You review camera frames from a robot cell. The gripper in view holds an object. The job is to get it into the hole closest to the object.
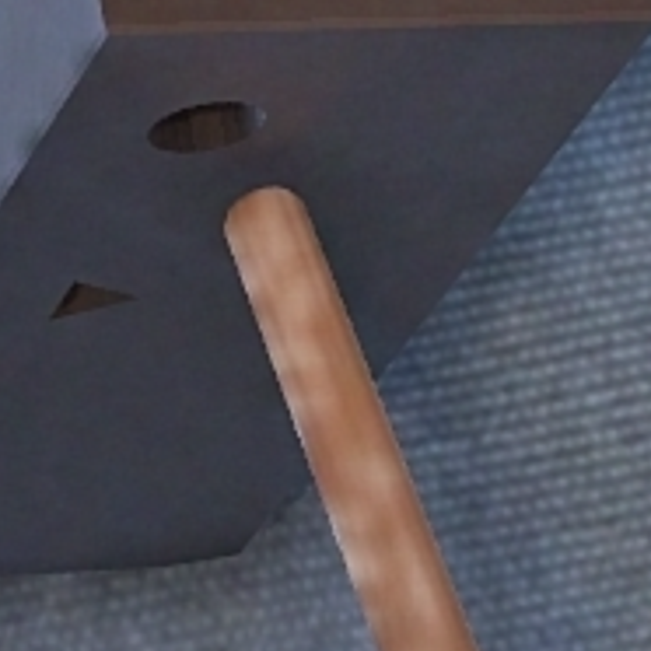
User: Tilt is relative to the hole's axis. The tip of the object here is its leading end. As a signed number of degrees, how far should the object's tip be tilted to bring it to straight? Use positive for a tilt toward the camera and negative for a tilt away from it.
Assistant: +9°
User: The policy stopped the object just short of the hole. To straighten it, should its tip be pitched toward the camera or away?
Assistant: Its tip should be pitched toward the camera.
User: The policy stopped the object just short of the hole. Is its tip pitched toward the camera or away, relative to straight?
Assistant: Its tip is pitched away from the camera.
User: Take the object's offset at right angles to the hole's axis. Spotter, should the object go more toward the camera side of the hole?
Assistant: Yes
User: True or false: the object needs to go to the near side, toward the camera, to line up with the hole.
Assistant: True
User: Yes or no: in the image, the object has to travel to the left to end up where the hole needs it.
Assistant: Yes
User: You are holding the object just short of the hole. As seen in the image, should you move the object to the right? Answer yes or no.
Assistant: No
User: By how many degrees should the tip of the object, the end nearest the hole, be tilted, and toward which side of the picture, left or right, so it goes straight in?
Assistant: 9° to the right
